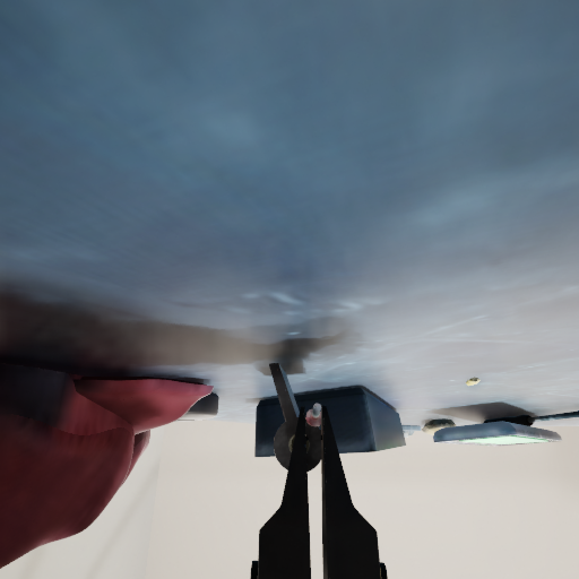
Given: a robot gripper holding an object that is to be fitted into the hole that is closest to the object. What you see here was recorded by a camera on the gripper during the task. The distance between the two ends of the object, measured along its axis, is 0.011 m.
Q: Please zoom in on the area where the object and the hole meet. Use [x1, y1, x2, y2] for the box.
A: [250, 360, 370, 480]
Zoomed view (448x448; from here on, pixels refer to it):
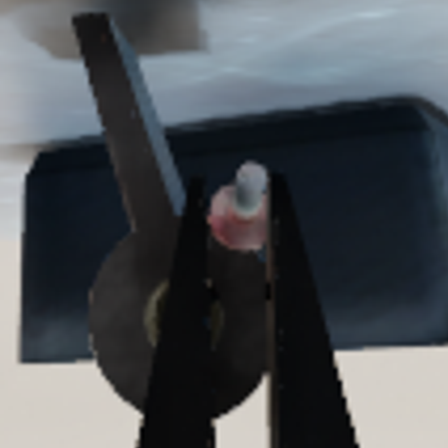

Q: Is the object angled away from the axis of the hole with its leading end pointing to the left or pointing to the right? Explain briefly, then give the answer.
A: Leading end at (240, 223)
10 mm back along its center line: (251, 179)
If it were straight, that would be at (235, 217)
The difference has a component of 15.9 px to the right
At about 11.97 px/mm, that's 15.9 / 11.97 = 1.3 mm
Its back end leans asin(1.3 / 10) = 7° that way, so its leading end points to the left
=> left

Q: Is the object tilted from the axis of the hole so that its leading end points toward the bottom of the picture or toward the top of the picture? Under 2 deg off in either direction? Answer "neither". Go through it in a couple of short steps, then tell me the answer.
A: Leading end at (240, 223)
10 mm back along its center line: (251, 179)
If it were straight, that would be at (235, 217)
The difference has a component of 37.9 px toward the top of the picture
At about 12.59 px/mm, that's 37.9 / 12.59 = 3.0 mm
Its back end leans asin(3.0 / 10) = 17° that way, so its leading end points toward the bottom of the picture
=> down

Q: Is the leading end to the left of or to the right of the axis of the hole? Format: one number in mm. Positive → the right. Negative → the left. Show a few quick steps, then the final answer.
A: Leading end at (240, 223), hole at (183, 317)
Gap along the axis ≈ 3.1 mm
Pushed straight in, it lands at (241, 225)
Its miss has a component of 59.8 px to the right
Scale that way ≈ 10.98 px/mm
Offset = 59.8 / 10.98 = 5.4 mm
=> 5.4

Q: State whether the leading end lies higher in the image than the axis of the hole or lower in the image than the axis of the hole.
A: higher

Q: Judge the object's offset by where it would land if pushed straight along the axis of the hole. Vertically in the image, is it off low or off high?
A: High
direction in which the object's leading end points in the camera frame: [-0.04, 0.64, 0.77]
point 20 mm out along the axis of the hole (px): (163, 321)
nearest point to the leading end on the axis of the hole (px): (180, 318)
